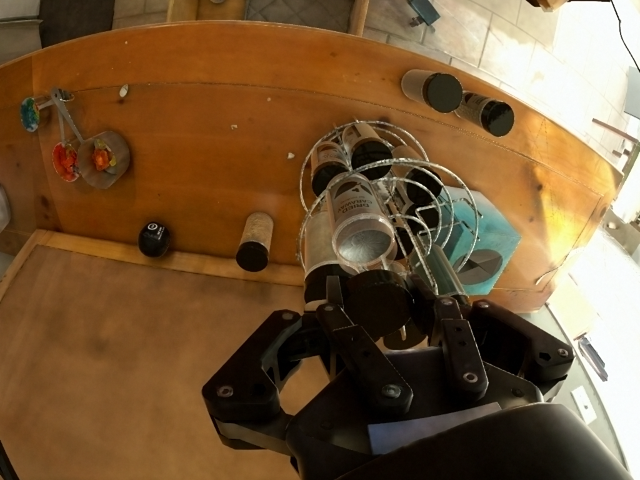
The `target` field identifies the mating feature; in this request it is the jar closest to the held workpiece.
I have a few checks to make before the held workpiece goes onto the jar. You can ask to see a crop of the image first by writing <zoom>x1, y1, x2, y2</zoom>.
<zoom>280, 210, 450, 380</zoom>
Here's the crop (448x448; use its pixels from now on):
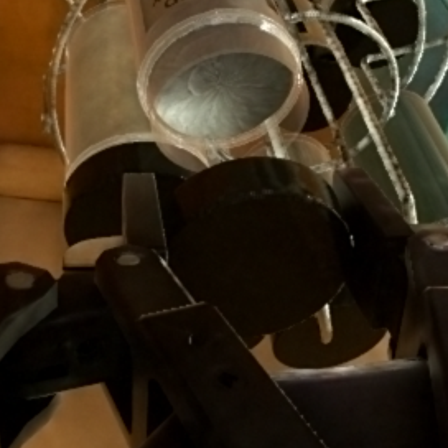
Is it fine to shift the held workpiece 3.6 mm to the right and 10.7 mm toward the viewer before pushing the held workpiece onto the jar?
Not yet. Swing the held workpiece's back end 8° away from the viewer, pivoting on its leading end. Then make that move, and guide it straight on.
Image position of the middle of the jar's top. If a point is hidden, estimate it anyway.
[231, 116]
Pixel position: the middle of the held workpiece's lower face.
[246, 234]
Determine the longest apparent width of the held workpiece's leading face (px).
193 px
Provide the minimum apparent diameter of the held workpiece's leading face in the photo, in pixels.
141 px
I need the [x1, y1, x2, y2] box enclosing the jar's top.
[150, 48, 309, 174]
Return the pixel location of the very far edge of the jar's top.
[245, 171]
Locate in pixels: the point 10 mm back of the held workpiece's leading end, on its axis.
[254, 264]
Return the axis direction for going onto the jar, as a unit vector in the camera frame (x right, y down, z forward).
[-0.05, -0.59, 0.80]
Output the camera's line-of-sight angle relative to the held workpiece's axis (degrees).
43°
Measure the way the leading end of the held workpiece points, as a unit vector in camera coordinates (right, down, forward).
[-0.01, -0.48, 0.88]
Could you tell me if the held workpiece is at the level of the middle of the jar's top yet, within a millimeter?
no
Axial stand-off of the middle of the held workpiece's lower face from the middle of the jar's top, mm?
28.8 mm
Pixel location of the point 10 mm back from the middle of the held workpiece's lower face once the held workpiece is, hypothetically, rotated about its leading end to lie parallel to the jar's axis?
[255, 268]
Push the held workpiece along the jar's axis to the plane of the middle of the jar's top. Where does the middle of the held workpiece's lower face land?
[225, 150]
